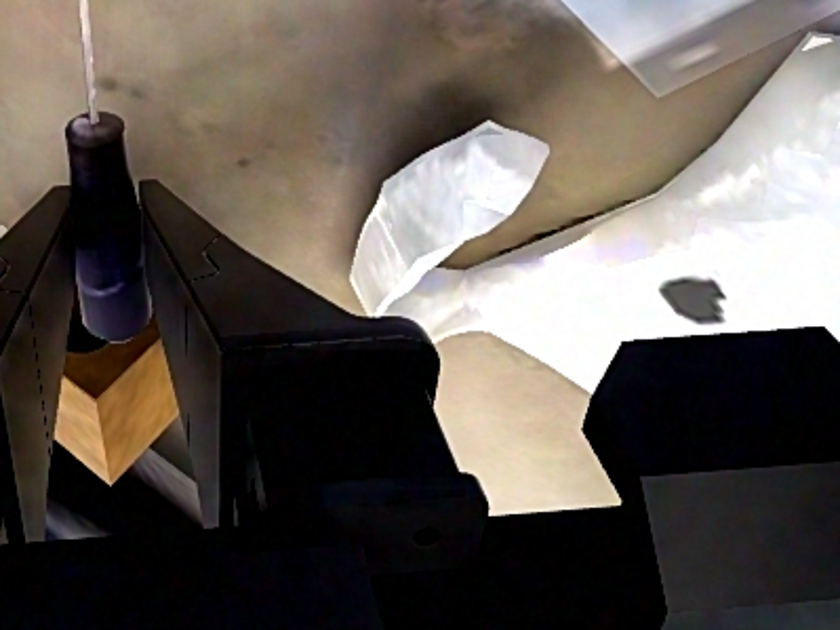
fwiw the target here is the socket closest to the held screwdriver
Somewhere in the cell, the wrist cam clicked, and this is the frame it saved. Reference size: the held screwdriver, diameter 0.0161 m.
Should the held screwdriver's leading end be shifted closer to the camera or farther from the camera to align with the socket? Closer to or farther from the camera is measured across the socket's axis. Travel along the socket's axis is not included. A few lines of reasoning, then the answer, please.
Leading end at (118, 326), socket at (84, 325)
Gap along the axis ≈ 18.5 mm
Pushed straight in, it lands at (125, 378)
Its miss has a component of 59.7 px closer to the camera
Scale that way ≈ 3.31 px/mm
Offset = 59.7 / 3.31 = 18.0 mm
So: Farther
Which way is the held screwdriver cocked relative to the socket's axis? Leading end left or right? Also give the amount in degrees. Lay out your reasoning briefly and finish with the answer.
Leading end at (118, 326)
50 mm back along its center line: (98, 152)
If it were straight, that would be at (94, 157)
The difference has a component of 4.7 px right
At about 5.07 px/mm, that's 4.7 / 5.07 = 0.9 mm
Its tail end leans asin(0.9 / 50) = 1° that way, so its leading end points left
So: Left, 1°
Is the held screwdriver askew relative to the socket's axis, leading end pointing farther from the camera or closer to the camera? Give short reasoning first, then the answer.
If it were straight, the held screwdriver would be seen about 40° from end-on
It's seen about 42° from end-on
Its tail end leans 42 - 40 = 2° farther from the camera, so its leading end points closer to the camera
So: Closer
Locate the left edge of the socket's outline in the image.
(50, 331)
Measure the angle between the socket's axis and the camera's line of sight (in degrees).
41°
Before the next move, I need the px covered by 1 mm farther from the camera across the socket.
3.1
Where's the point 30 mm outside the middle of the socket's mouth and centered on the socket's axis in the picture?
(69, 240)
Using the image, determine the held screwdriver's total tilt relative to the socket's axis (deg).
2°
